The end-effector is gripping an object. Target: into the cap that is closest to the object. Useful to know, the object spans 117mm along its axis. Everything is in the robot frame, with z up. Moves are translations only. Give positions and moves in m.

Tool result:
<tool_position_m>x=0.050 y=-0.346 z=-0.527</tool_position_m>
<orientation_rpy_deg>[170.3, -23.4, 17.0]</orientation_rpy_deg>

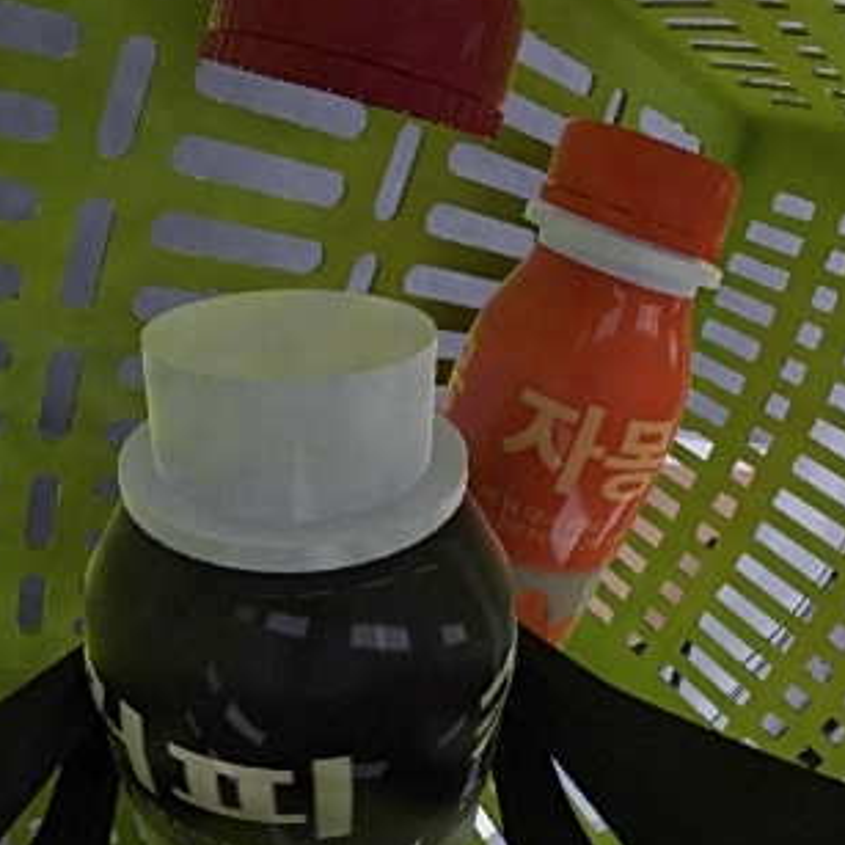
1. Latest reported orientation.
[170.3, -23.4, 17.0]
